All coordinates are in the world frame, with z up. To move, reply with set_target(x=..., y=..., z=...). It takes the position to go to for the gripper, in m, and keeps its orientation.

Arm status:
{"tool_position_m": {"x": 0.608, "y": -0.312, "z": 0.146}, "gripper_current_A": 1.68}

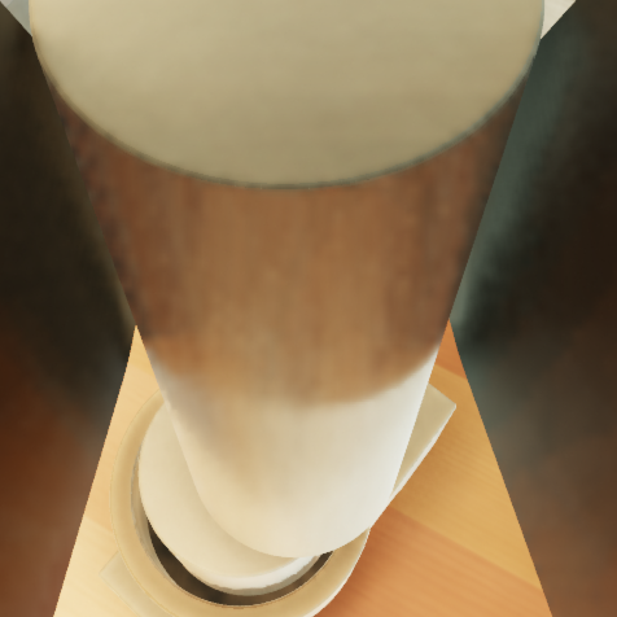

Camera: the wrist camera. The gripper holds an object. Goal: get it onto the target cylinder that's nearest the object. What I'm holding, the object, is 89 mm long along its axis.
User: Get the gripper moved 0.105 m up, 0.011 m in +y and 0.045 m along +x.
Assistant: set_target(x=0.653, y=-0.301, z=0.251)
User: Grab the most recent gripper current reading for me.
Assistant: 1.68 A
